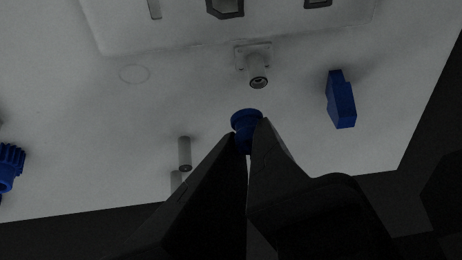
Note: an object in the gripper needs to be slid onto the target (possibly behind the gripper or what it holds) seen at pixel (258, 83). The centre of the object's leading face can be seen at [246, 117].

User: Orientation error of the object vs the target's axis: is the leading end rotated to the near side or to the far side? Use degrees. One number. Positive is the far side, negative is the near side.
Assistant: -1
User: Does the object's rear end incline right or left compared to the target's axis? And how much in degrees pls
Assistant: Right, 1 degree
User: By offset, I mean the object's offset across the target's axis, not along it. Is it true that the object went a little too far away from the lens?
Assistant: Yes
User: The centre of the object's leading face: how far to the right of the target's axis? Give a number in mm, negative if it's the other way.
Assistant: -8.1
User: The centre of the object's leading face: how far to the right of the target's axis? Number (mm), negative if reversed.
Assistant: -8.1
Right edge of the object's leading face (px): [262, 114]
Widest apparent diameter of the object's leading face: 33 px
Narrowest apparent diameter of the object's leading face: 18 px
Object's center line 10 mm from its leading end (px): [250, 136]
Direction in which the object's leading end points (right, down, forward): [-0.14, -0.76, 0.64]
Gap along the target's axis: 14.5 mm
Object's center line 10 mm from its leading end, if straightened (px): [249, 136]
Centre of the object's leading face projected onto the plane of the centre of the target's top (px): [242, 91]
